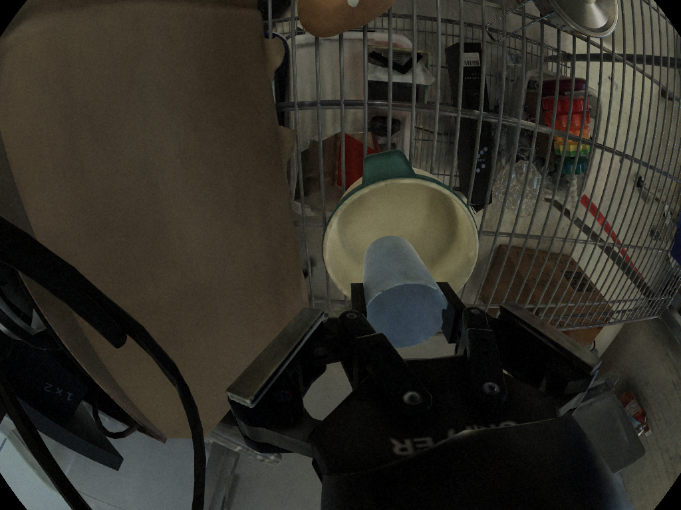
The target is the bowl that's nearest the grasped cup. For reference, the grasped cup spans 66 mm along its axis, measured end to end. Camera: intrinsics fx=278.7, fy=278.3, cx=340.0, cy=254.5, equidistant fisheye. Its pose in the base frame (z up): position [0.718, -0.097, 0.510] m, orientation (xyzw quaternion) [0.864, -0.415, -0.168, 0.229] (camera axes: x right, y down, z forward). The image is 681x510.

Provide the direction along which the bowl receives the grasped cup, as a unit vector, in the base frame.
[0.00, 0.00, -1.00]

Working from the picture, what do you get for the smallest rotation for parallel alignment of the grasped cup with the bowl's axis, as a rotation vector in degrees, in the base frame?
[-2, -6, 0]

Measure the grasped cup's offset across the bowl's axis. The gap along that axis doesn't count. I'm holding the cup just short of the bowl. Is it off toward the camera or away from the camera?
It's off toward the camera.

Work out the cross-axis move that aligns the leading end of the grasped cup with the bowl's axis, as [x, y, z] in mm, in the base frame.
[3.4, -11.7, 0.0]

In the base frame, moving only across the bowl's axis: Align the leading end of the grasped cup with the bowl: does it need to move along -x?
No
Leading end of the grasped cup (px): (389, 258)
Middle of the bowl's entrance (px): (402, 257)
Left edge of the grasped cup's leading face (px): (364, 262)
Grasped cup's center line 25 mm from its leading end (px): (394, 276)
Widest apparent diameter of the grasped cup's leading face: 51 px
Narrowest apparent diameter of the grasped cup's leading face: 44 px
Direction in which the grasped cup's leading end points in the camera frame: [0.01, -0.49, 0.87]
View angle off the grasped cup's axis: 31.3 degrees
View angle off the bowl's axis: 33.4 degrees
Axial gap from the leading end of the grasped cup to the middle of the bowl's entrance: 0.88 cm
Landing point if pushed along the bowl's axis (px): (388, 251)
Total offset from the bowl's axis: 1.22 cm
